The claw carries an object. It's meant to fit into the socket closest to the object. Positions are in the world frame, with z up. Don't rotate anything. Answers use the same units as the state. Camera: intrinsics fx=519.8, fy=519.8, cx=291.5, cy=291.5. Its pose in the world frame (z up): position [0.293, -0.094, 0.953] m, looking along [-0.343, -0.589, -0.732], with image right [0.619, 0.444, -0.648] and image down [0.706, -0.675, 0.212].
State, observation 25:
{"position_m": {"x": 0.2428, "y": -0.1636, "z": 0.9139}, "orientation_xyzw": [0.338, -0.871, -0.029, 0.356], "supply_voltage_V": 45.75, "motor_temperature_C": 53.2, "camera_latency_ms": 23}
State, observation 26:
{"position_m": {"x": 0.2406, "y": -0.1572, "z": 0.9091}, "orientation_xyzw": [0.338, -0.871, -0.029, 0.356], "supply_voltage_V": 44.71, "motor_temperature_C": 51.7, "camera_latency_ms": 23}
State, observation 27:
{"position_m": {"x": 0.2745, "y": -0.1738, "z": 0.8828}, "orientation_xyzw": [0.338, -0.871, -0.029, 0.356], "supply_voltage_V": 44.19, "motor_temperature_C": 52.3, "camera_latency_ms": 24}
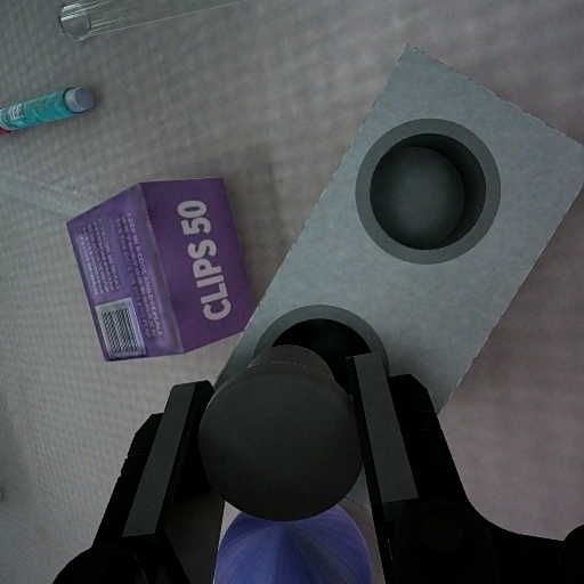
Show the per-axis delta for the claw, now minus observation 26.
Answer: {"x": 0.0339, "y": -0.0166, "z": -0.0263}

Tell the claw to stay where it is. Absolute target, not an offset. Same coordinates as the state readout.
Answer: {"x": 0.2745, "y": -0.1738, "z": 0.8828}
